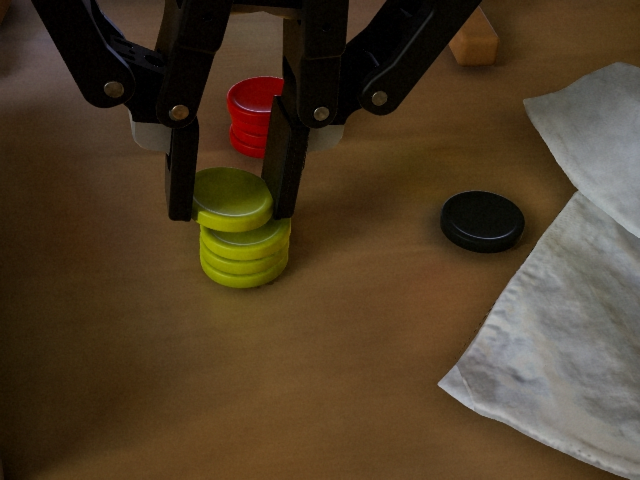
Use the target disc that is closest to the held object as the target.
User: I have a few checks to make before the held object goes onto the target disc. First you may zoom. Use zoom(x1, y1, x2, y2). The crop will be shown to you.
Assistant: zoom(90, 120, 320, 350)
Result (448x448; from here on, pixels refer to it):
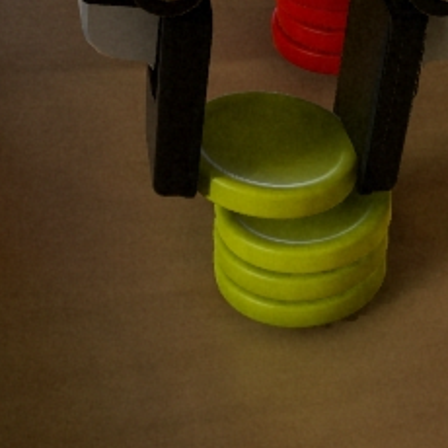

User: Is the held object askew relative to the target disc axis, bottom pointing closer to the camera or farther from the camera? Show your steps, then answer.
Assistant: If it were straight, the held object would be seen about 51° from end-on
It's seen about 54° from end-on
Its top leans 54 - 51 = 3° farther from the camera, so its bottom points closer to the camera
Answer: Closer

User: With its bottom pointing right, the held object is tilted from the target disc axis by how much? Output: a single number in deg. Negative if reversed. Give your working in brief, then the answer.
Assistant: Bottom at (268, 165)
10 mm back along its center line: (274, 119)
If it were straight, that would be at (264, 120)
The difference has a component of 10.3 px right
At about 5.82 px/mm, that's 10.3 / 5.82 = 1.8 mm
Its top leans asin(1.8 / 10) = 10° that way, so its bottom points left
Answer: -10

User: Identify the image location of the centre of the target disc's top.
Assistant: (302, 192)

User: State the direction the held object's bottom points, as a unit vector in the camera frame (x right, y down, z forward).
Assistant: [-0.18, 0.77, 0.61]

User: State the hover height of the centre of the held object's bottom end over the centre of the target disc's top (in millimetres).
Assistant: 5.9 mm

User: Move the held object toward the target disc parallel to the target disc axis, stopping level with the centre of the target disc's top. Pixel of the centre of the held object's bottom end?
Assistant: (270, 190)

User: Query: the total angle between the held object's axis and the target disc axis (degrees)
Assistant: 10 degrees
